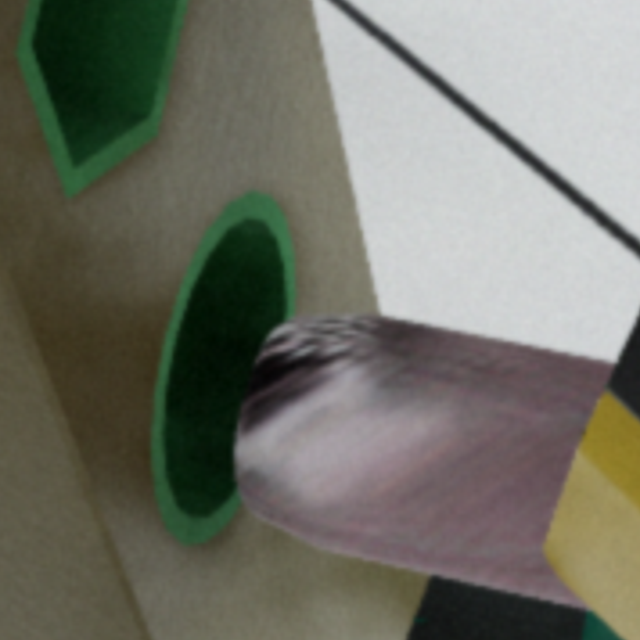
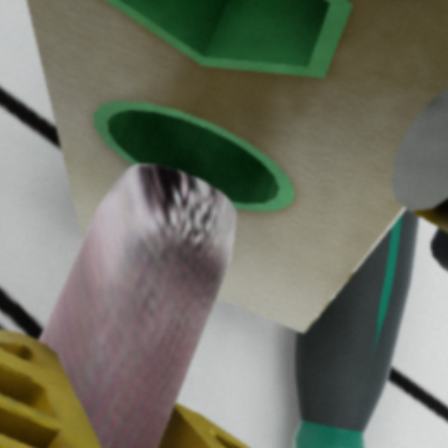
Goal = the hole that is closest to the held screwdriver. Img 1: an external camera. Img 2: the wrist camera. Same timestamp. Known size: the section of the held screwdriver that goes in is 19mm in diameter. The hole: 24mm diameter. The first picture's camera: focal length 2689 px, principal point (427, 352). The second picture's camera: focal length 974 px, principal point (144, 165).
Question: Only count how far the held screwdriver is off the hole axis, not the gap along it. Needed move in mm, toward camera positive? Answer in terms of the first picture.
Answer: 4.3 mm
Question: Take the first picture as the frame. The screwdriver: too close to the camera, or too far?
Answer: Too far
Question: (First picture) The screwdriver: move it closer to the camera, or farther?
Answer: Closer
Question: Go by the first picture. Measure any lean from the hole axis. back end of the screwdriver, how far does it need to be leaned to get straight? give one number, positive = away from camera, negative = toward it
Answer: -2°
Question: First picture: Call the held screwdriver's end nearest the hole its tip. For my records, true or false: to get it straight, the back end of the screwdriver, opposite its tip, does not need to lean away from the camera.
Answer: True
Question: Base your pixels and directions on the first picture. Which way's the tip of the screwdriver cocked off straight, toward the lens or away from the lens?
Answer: Toward
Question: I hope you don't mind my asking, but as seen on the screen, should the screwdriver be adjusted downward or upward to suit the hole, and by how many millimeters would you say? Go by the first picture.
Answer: Upward, 2.8 mm
